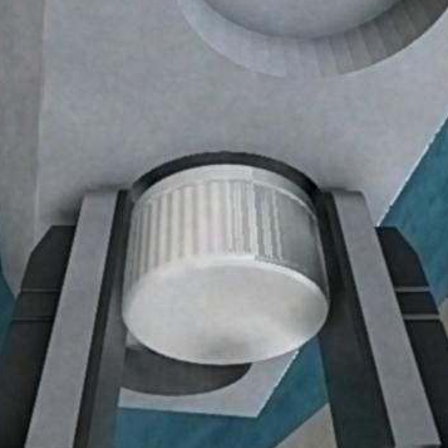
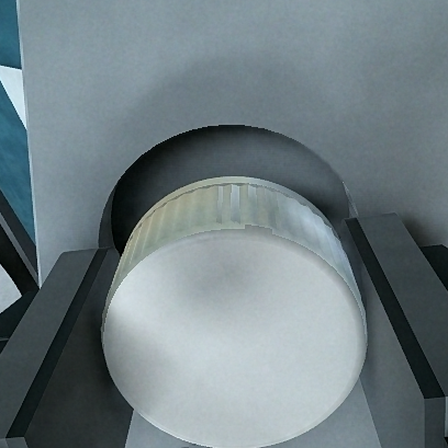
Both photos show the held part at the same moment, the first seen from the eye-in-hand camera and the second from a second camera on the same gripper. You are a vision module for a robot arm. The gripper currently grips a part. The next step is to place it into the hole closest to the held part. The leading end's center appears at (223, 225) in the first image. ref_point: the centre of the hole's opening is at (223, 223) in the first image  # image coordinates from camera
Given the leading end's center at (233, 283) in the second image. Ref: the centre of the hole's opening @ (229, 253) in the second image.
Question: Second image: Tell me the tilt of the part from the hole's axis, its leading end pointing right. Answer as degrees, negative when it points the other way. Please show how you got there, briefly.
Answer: Leading end at (233, 283)
10 mm back along its center line: (233, 320)
If it were straight, that would be at (234, 321)
The difference has a component of 0.7 px left
At about 7.82 px/mm, that's 0.7 / 7.82 = 0.1 mm
Its tail end leans asin(0.1 / 10) = 1° that way, so its leading end points right
Final answer: 1

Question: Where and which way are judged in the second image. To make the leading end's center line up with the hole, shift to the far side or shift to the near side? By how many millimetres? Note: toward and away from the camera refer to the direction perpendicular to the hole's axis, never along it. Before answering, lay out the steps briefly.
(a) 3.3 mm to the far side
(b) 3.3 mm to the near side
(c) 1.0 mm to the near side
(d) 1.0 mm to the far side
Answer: The second image: leading end at (233, 283), hole at (229, 253)
The first image: leading end at (223, 225), hole at (223, 223)
Let g be the gap along the axis, d the offset away from the second image's camera, and s the offset to the right in the second image
s ≈ 0.6 mm
In the second image it looks 4.2 mm out along the axis: 0.44 g + 0.9 d - 0.01 s = 4.2
In the first image it looks 0.4 mm out along the axis: 0.82 g - 0.57 d - 0.1 s = 0.4
Solving: g = 2.8 mm, d = 3.3 mm
Final answer: b

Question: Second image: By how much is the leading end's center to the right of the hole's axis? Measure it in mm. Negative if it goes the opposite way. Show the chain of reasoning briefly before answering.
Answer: Leading end at (233, 283), hole at (229, 253)
Gap along the axis ≈ 2.8 mm
Pushed straight in, it lands at (233, 273)
Its miss has a component of 3.8 px right
Scale that way ≈ 6.79 px/mm
Offset = 3.8 / 6.79 = 0.6 mm
Final answer: 0.6
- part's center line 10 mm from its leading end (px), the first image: (224, 280)
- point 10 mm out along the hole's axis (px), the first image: (224, 275)
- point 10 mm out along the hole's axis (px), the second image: (229, 287)
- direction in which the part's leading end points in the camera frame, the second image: [0.03, -0.37, 0.93]
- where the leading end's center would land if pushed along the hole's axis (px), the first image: (223, 212)

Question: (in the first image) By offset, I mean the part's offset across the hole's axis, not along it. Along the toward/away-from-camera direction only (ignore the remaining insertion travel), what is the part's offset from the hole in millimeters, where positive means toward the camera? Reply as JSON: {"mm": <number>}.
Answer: {"mm": 3.3}

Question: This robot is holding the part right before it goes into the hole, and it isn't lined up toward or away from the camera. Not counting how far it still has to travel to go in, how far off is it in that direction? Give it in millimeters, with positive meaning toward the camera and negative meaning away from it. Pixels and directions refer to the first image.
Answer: +3.3 mm
